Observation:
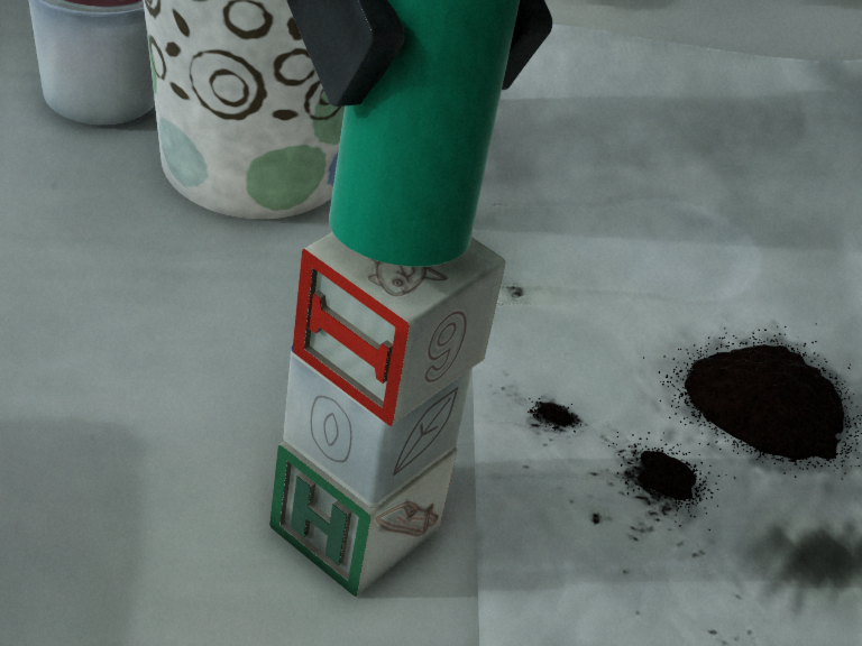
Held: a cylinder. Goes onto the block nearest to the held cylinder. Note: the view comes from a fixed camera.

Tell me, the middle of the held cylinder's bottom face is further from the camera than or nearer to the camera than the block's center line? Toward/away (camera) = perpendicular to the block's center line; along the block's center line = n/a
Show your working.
Bottom at [399, 230], block at [405, 253]
Gap along the axis ≈ 8.0 mm
Pushed straight on, it lands at [394, 261]
Its miss has a component of 9.6 px nearer to the camera
Scale that way ≈ 3.12 px/mm
Offset = 9.6 / 3.12 = 3.1 mm
=> nearer
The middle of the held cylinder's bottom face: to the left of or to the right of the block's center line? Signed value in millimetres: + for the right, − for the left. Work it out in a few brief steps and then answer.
Bottom at [399, 230], block at [405, 253]
Gap along the axis ≈ 8.0 mm
Pushed straight on, it lands at [394, 261]
Its miss has a component of 9.0 px to the left
Scale that way ≈ 4.91 px/mm
Offset = 9.0 / 4.91 = 1.8 mm
=> -1.8
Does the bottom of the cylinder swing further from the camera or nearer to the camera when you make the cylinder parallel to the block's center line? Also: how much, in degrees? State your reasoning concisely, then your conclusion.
If it were straight, the cylinder would be seen about 52° from end-on
It's seen about 62° from end-on
Its tail end leans 62 - 52 = 10° further from the camera, so its bottom points nearer to the camera
=> further, 10°
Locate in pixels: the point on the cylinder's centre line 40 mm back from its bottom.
[429, 42]
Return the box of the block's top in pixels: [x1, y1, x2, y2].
[301, 189, 507, 323]
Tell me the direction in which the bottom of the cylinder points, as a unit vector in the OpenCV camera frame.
[-0.15, 0.84, 0.52]
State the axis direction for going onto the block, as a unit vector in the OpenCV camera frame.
[-0.13, 0.73, 0.67]
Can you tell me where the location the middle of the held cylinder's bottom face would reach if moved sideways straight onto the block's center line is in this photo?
[410, 222]
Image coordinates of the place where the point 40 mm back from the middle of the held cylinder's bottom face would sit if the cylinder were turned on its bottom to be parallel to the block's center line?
[425, 59]
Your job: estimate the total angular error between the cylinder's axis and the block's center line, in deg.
10°
